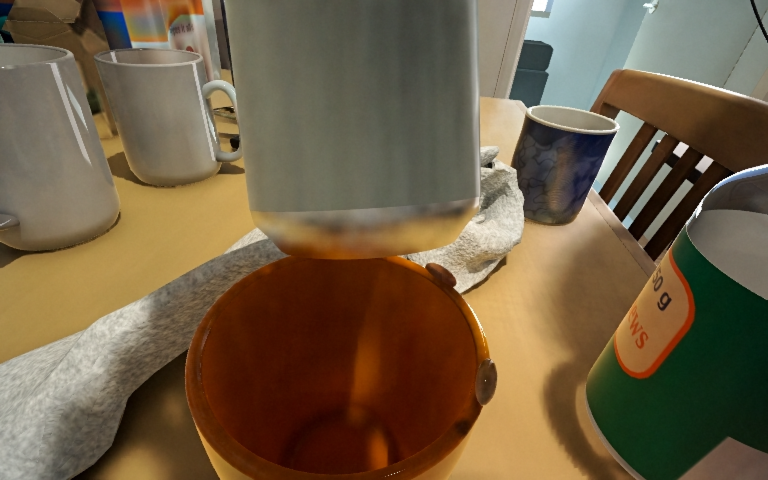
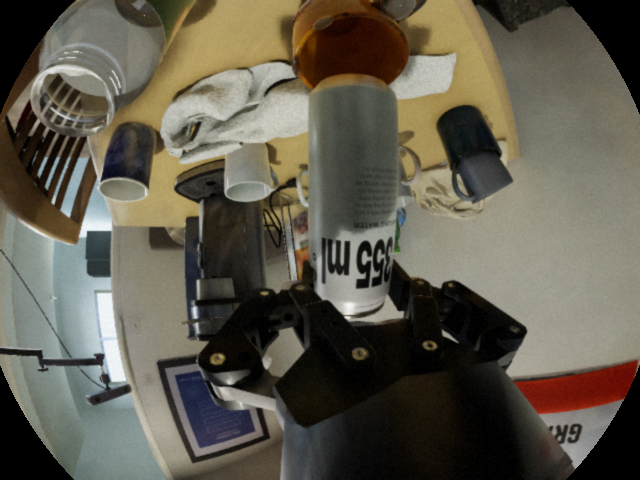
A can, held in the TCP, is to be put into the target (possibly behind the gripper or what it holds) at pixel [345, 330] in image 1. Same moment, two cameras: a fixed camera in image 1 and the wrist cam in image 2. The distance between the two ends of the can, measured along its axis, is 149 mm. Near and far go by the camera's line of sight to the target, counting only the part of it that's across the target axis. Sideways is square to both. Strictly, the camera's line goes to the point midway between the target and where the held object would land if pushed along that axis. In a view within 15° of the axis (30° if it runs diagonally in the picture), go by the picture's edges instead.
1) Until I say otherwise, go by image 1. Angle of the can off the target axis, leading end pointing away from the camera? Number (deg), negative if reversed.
-26
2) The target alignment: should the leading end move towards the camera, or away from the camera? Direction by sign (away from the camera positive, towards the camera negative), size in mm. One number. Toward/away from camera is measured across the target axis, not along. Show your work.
Image 1: leading end at (369, 242), target at (345, 330)
Image 2: leading end at (352, 86), target at (353, 60)
Let g be the gap along the axis, d the offset away from image 1's camera, and s the offset to the right in image 1
s ≈ 5.4 mm
In image 1 it looks 22.8 mm out along the axis: 0.66 g + 0.75 d - 0.03 s = 22.8
In image 2 it looks -7.4 mm across the axis (right is positive): -0.82 d - 0.57 s = -7.4
Solving: g = 28.8 mm, d = 5.3 mm
Answer: -5.3
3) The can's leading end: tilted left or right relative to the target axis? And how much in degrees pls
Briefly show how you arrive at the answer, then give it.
Leading end at (369, 242)
50 mm back along its center line: (356, 41)
If it were straight, that would be at (383, 27)
The difference has a component of 26.5 px left
At about 4.63 px/mm, that's 26.5 / 4.63 = 5.7 mm
Its tail end leans asin(5.7 / 50) = 7° that way, so its leading end points right
Answer: right, 7°
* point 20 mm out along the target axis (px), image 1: (347, 279)
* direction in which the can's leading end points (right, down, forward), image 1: [0.06, 0.98, 0.17]
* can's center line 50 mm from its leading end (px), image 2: (353, 158)
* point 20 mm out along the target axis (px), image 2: (360, 77)
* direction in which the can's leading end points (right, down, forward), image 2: [0.00, -0.97, -0.25]
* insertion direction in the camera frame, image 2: [-0.15, -0.97, 0.18]
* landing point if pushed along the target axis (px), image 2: (343, 62)
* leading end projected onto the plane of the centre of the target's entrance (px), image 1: (364, 317)
